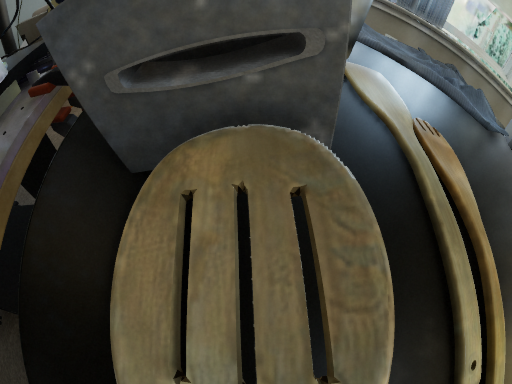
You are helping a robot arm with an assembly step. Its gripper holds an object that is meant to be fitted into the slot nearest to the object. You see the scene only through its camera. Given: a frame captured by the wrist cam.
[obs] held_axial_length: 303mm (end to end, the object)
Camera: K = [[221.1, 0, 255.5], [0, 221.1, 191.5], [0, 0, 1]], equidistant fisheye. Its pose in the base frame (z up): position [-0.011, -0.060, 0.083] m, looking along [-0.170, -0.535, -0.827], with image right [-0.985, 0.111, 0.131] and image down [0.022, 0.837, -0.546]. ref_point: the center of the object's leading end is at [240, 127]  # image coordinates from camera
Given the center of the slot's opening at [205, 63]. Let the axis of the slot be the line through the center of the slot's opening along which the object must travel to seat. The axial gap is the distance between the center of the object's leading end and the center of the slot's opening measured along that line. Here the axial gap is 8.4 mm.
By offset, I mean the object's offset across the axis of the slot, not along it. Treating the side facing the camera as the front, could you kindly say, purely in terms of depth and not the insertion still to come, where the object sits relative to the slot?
Behind it
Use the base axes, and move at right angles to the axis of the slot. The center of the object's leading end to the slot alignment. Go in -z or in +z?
+z
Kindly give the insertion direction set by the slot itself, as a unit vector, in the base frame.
[-0.07, -1.00, 0.00]
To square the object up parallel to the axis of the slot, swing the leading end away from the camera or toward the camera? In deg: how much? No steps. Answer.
toward, 1°
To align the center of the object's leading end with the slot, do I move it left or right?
left
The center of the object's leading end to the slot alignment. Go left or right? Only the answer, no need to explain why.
left
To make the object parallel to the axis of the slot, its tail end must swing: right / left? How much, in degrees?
right, 1°
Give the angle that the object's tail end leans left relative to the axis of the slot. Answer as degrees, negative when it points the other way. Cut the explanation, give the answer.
1
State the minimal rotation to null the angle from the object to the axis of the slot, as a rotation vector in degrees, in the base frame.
[-1, 0, 1]
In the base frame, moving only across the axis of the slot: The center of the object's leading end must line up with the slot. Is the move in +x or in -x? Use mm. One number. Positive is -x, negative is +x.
-12.0
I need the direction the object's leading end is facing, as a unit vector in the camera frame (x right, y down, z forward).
[-0.02, -0.82, 0.57]
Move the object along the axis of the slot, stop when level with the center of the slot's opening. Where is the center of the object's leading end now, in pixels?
[240, 112]
